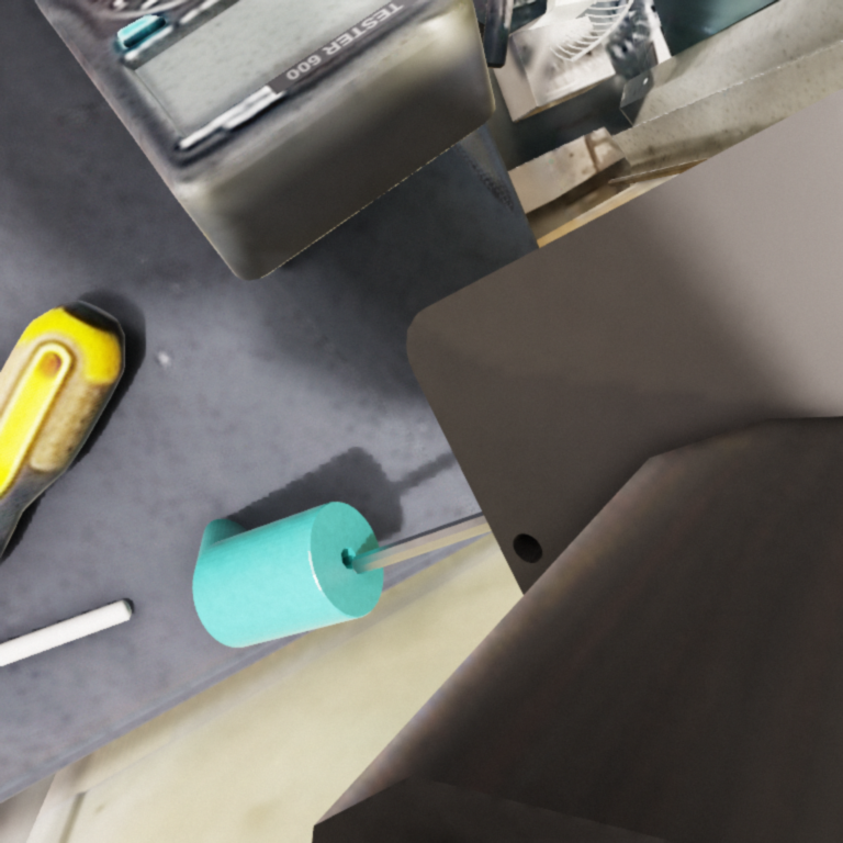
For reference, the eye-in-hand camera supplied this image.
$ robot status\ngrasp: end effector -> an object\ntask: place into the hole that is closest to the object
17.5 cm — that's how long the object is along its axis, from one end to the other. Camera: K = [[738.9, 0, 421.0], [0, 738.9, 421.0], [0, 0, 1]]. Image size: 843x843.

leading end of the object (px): (355, 566)
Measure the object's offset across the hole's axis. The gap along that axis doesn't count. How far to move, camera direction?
2 mm toward the camera.
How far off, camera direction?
2 mm too far from the camera.
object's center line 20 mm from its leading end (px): (417, 544)
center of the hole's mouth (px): (348, 558)
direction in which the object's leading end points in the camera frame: [-0.83, 0.36, 0.42]
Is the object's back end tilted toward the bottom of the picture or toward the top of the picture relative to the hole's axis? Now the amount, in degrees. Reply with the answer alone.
2° up
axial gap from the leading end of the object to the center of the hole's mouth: 0 mm
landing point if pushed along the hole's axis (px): (355, 566)
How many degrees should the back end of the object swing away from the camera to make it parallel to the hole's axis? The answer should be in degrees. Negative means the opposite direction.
-2
